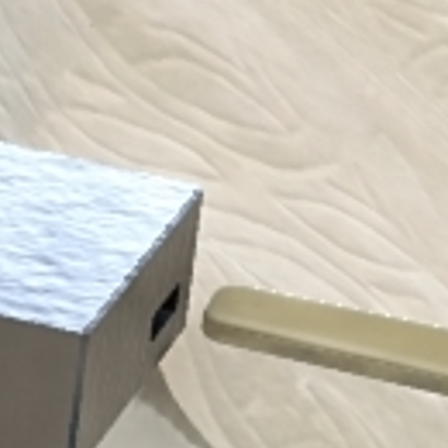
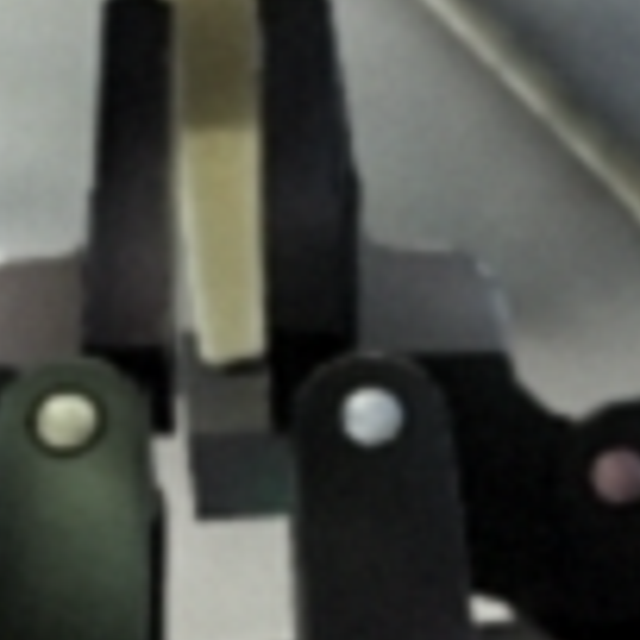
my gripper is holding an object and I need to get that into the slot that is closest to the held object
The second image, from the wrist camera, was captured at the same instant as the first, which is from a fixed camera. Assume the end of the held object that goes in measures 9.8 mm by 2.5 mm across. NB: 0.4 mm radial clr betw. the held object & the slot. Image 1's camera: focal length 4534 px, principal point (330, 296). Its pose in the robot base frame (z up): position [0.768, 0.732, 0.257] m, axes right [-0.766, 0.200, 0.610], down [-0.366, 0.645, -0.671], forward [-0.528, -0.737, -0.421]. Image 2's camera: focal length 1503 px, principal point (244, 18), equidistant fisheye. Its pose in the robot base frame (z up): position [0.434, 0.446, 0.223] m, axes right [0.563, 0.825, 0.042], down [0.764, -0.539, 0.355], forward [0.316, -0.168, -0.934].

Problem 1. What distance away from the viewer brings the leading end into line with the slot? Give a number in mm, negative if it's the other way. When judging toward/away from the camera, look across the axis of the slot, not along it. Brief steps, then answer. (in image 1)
Image 1: leading end at (207, 308), slot at (165, 312)
Image 2: leading end at (234, 353), slot at (259, 363)
Let g be the gap along the axis, d the offset away from image 1's camera, and s the offset downward in image 1
s ≈ -1.3 mm
In image 1 it looks 4.2 mm out along the axis: 0.98 g + 0.21 d = 4.2
In image 2 it looks -3.5 mm across the axis (right is positive): -0.94 d + 0.35 s = -3.5
Solving: g = 3.6 mm, d = 3.2 mm
So: -3.2

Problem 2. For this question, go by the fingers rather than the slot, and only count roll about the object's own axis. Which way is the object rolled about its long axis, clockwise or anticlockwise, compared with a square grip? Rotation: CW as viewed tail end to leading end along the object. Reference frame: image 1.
Anticlockwise

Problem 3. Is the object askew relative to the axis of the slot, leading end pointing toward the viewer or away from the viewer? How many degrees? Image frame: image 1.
0°

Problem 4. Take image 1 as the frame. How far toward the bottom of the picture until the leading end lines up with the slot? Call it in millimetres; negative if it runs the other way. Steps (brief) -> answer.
Leading end at (207, 308), slot at (165, 312)
Gap along the axis ≈ 3.6 mm
Pushed straight in, it lands at (174, 301)
Its miss has a component of 13.0 px toward the top of the picture
Scale that way ≈ 9.75 px/mm
Offset = 13.0 / 9.75 = 1.3 mm
So: 1.3
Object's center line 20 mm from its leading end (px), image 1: (395, 350)
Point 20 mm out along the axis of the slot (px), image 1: (353, 354)
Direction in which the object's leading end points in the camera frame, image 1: [-0.96, -0.21, 0.17]
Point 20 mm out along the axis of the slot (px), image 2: (259, 297)
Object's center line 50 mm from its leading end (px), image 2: (227, 153)
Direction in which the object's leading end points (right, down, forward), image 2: [0.01, 0.62, 0.79]
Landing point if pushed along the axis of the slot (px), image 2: (234, 364)
